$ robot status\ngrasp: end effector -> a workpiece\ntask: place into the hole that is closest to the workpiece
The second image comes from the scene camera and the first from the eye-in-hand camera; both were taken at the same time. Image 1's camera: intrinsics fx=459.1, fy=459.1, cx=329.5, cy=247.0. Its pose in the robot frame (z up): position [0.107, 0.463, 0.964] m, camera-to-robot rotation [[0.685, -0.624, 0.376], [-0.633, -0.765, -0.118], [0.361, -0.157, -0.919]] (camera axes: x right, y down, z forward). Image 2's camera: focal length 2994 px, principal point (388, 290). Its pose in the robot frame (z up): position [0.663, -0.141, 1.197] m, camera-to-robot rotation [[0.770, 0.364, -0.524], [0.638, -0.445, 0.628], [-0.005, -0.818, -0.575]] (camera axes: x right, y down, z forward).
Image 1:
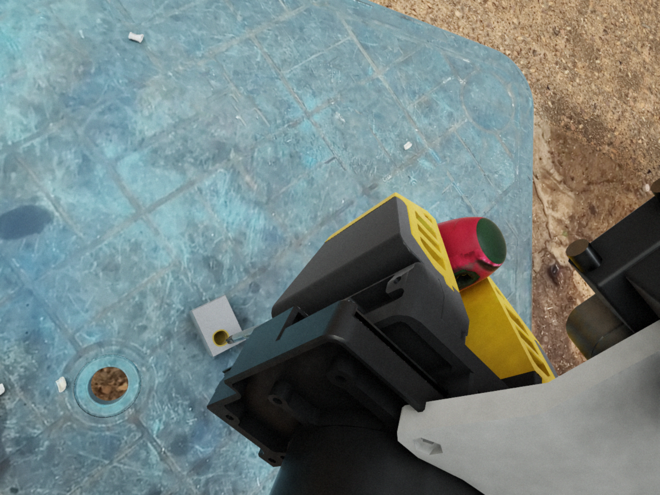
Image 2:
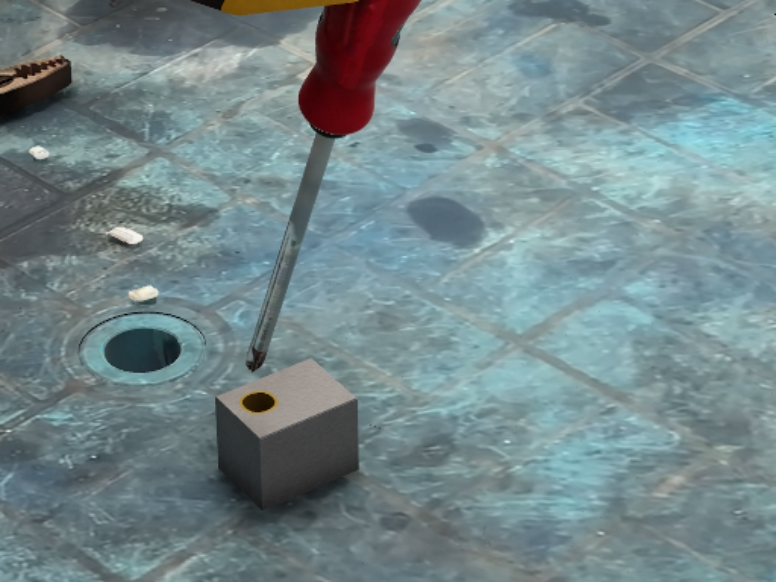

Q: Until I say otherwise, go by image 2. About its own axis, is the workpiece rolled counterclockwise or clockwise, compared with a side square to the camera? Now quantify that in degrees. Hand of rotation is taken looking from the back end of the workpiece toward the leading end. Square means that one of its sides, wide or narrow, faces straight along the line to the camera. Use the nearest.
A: Can't tell exactly from this view: probably between 40 deg clockwise and 6 deg clockwise. I'd look again from closer, or from another side.
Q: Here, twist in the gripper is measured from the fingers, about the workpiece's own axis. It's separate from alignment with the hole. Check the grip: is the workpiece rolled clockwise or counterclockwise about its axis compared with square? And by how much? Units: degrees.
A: Hard to tell from this view: somewhere between 25 deg clockwise and 5 deg counterclockwise. I'd look again from closer, or from another side.
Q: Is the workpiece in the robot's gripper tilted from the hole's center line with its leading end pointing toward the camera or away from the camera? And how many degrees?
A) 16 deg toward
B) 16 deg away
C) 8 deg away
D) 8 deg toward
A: B
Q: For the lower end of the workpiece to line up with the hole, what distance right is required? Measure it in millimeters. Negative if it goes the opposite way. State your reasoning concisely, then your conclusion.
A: Leading end at (251, 370), hole at (258, 402)
Gap along the axis ≈ 14.9 mm
Pushed straight in, it lands at (253, 407)
Its miss has a component of 5.5 px left
Scale that way ≈ 3.11 px/mm
Offset = 5.5 / 3.11 = 1.8 mm
Final answer: 1.8
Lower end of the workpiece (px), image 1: (227, 341)
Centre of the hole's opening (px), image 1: (220, 337)
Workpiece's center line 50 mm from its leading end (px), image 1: (262, 327)
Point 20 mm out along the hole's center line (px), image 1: (225, 338)
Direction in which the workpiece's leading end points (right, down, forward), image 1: [-0.61, 0.32, 0.73]
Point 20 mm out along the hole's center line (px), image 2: (256, 352)
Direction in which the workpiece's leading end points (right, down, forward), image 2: [-0.22, 0.62, 0.75]
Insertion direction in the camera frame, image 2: [0.00, 0.82, 0.58]
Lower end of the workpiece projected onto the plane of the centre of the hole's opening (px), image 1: (224, 340)
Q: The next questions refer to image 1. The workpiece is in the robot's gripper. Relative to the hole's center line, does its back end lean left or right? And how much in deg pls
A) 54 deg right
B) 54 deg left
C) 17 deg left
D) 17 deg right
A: D
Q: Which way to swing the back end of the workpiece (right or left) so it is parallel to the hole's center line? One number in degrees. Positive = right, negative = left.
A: -17
